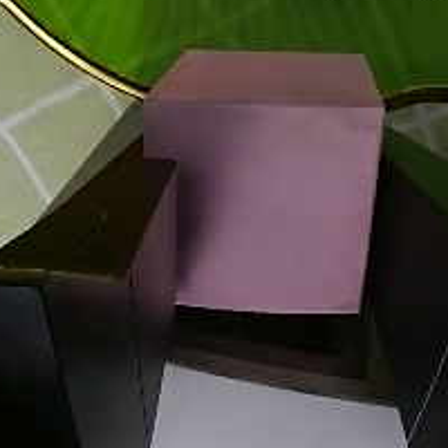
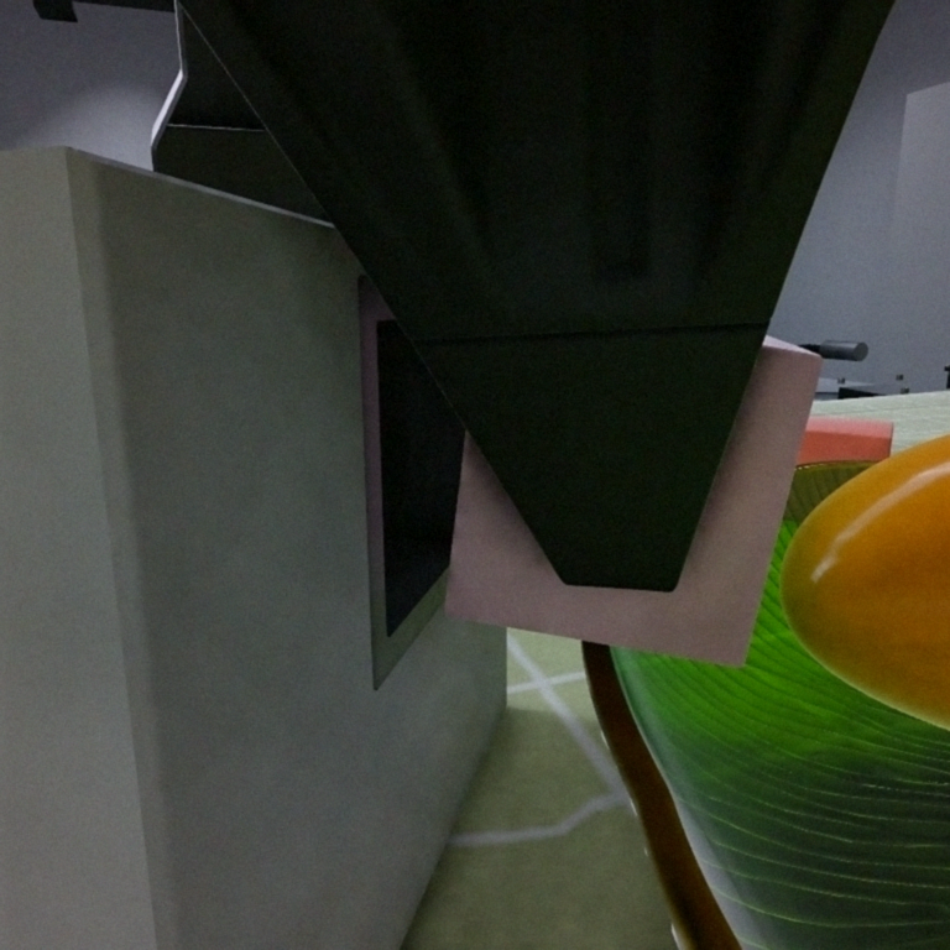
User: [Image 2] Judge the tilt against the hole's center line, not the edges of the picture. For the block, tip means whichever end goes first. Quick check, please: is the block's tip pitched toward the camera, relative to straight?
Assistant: Yes
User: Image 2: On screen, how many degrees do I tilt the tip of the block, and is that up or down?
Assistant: 6°, down
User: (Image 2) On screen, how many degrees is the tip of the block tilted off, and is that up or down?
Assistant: 6°, up
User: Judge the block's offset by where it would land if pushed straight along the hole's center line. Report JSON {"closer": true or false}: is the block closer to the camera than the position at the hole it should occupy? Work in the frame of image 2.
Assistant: {"closer": true}
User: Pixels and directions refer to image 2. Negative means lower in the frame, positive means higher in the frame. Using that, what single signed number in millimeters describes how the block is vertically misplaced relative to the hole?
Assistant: +2.9 mm
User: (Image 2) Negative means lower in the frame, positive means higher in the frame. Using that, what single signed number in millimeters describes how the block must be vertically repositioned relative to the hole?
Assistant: -2.9 mm
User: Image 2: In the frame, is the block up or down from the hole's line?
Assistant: It's up from the line in the frame.
